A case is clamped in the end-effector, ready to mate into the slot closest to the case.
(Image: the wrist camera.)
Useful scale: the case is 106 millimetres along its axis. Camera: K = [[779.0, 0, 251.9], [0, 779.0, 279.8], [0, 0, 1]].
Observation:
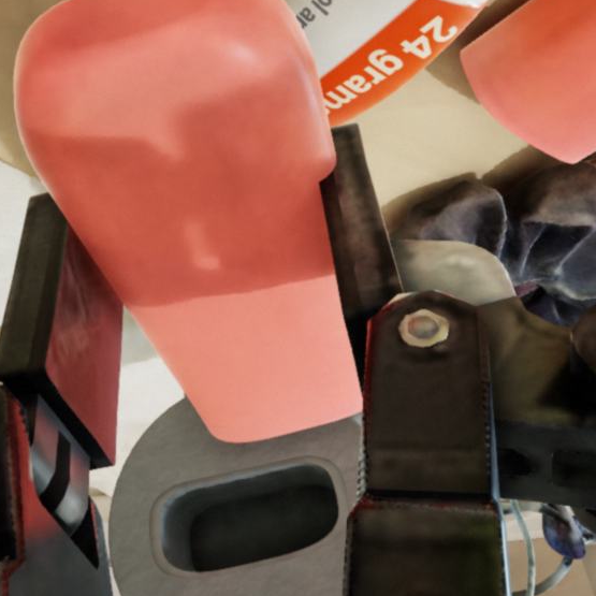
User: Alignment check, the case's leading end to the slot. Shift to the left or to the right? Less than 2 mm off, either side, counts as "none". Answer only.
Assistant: left

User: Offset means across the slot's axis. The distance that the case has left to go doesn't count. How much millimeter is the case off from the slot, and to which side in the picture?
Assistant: 14.3 mm to the right

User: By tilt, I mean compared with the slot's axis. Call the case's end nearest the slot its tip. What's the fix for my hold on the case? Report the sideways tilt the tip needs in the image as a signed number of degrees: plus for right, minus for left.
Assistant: -2°

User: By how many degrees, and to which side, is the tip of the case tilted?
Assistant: 2° to the right

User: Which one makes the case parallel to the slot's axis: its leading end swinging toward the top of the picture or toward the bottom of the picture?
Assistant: up

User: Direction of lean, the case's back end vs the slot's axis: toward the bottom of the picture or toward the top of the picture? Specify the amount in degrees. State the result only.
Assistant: up, 5°

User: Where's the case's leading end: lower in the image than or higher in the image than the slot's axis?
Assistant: higher

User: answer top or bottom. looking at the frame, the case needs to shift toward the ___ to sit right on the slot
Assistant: bottom
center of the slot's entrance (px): [247, 517]
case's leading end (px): [295, 390]
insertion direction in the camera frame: [0.17, 0.42, 0.89]
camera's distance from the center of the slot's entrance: 19.1 cm
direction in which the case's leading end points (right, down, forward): [0.22, 0.49, 0.84]
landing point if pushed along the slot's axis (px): [305, 414]
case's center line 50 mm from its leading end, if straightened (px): [257, 300]
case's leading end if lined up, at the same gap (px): [230, 502]
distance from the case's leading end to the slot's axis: 27.8 mm
